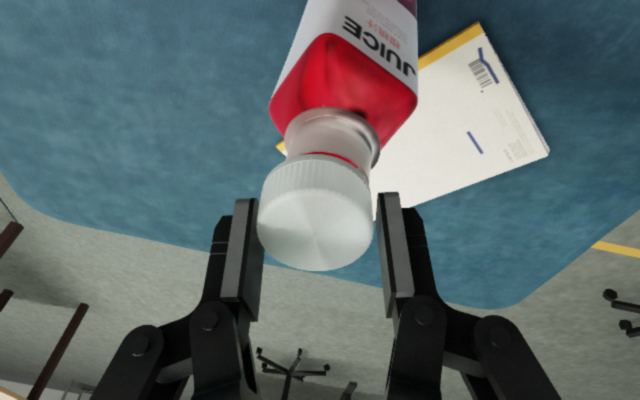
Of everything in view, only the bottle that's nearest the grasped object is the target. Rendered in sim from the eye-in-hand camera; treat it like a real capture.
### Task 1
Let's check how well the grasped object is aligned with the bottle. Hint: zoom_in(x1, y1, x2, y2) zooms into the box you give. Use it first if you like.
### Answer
zoom_in(240, 110, 410, 280)
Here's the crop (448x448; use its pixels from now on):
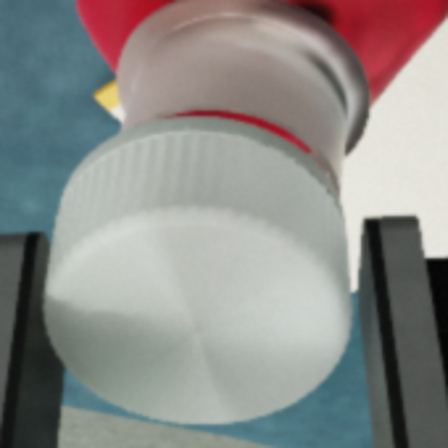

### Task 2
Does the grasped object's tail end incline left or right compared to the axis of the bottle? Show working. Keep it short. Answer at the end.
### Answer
Leading end at (202, 233)
10 mm back along its center line: (200, 282)
If it were straight, that would be at (191, 289)
The difference has a component of 7.6 px right
At about 7.37 px/mm, that's 7.6 / 7.37 = 1.0 mm
Its tail end leans asin(1.0 / 10) = 6° that way, so its leading end points left
So: right

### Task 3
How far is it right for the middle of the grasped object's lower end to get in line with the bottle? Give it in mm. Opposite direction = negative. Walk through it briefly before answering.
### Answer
Leading end at (202, 233), bottle at (224, 191)
Gap along the axis ≈ 8.9 mm
Pushed straight on, it lands at (210, 188)
Its miss has a component of 14.0 px left
Scale that way ≈ 6.77 px/mm
Offset = 14.0 / 6.77 = 2.1 mm
So: 2.1

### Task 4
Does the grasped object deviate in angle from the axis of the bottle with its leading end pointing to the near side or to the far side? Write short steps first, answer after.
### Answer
Leading end at (202, 233)
10 mm back along its center line: (200, 282)
If it were straight, that would be at (191, 289)
The difference has a component of 7.3 px to the near side
At about 4.39 px/mm, that's 7.3 / 4.39 = 1.7 mm
Its tail end leans asin(1.7 / 10) = 10° that way, so its leading end points to the far side
So: far side

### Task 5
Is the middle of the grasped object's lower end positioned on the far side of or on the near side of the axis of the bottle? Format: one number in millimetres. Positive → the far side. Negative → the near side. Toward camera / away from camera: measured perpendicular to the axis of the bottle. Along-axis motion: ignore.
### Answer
-0.3

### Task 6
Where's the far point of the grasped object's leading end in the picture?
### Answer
(186, 332)

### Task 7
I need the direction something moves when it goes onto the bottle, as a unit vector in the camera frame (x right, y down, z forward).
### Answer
[0.14, -0.76, 0.63]

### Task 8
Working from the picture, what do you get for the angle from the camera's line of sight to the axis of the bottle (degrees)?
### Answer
48°

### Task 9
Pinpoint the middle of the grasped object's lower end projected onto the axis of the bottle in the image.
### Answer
(216, 237)
